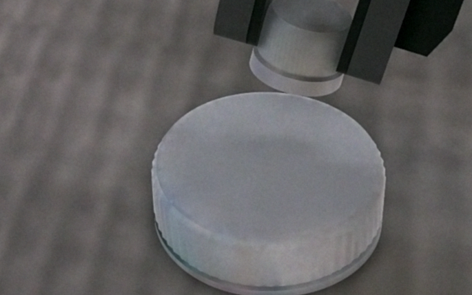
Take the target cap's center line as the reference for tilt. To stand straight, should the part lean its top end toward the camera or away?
toward
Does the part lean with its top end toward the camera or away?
away
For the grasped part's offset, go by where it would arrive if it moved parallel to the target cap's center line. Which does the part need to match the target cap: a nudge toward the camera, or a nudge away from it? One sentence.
It needs a nudge away from the camera.
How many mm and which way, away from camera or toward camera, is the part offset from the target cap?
2.7 mm toward the camera.
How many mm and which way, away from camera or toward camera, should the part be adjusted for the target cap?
2.7 mm away from the camera.
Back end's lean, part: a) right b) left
a
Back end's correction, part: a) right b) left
b
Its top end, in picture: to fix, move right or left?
left
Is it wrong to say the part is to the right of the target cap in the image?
No
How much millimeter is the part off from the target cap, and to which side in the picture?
4.0 mm to the right
